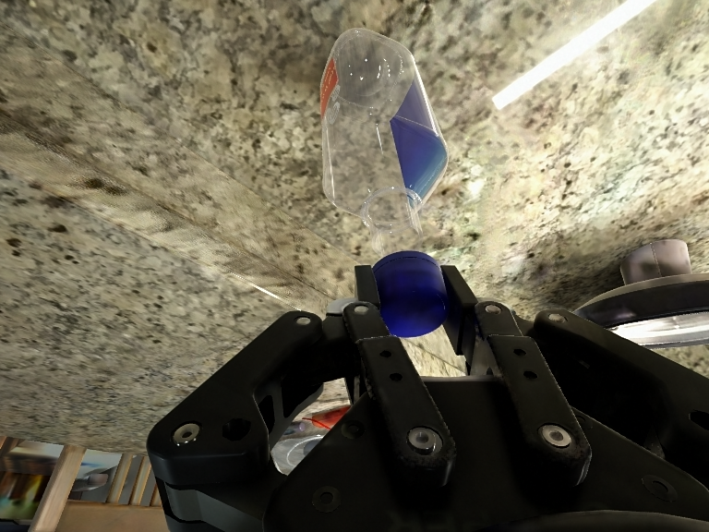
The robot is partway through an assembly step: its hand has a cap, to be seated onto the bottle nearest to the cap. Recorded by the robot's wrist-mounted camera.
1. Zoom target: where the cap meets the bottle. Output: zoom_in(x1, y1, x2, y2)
zoom_in(330, 190, 530, 390)
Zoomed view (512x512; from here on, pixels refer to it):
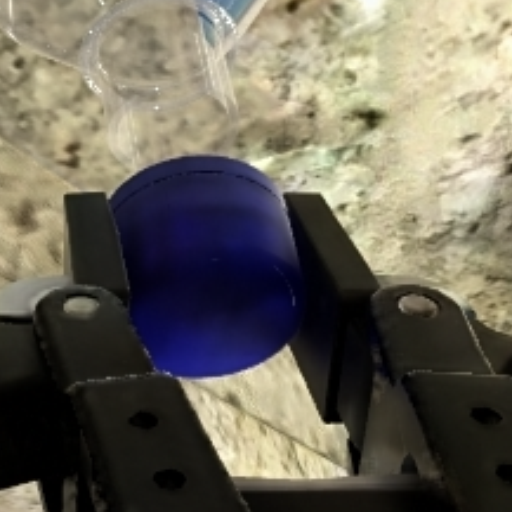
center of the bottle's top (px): [173, 131]
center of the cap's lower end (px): [192, 223]
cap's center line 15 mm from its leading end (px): [203, 291]
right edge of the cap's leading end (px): [285, 207]
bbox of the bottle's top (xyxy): [107, 83, 239, 174]
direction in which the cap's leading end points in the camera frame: [-0.03, -0.69, 0.72]
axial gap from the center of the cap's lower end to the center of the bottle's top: 0.026 m
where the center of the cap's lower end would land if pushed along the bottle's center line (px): [170, 111]
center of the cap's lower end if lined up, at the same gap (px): [194, 242]
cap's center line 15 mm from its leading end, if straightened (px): [206, 298]
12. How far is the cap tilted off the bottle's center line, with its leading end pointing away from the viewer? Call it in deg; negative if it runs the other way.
+7
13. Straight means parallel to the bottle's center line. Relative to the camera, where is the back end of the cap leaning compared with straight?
Toward the camera
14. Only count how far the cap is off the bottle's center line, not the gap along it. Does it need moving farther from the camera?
Yes.
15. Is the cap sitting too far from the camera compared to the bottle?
No
